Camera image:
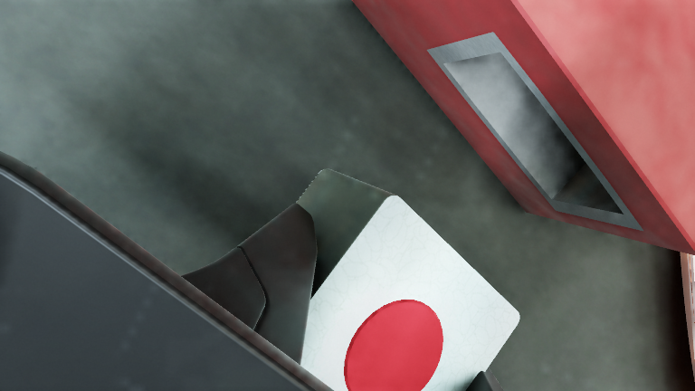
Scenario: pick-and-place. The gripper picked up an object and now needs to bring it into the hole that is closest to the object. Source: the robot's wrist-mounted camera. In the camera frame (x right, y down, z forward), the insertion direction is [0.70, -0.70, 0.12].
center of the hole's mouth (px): [529, 135]
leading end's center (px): [424, 240]
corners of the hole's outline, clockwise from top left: [442, 63], [501, 51], [625, 214], [550, 199]
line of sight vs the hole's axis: 68 deg
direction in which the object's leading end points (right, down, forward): [0.60, -0.79, 0.14]
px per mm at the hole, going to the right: 5.1
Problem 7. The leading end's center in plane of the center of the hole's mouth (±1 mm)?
no
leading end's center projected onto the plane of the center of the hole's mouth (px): [545, 117]
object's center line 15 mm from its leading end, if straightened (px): [364, 302]
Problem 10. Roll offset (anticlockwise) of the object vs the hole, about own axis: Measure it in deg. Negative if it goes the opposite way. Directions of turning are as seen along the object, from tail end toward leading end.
-14
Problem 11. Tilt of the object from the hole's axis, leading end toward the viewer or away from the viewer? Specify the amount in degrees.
0 deg
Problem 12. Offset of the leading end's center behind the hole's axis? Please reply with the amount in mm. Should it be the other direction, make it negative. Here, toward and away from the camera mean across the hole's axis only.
-11
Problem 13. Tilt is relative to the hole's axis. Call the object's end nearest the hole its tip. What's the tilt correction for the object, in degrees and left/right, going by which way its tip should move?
8° right
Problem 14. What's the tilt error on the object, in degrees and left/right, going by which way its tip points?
8° left
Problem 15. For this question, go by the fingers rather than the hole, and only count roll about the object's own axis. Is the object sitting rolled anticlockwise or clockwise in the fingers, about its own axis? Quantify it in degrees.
14 deg clockwise
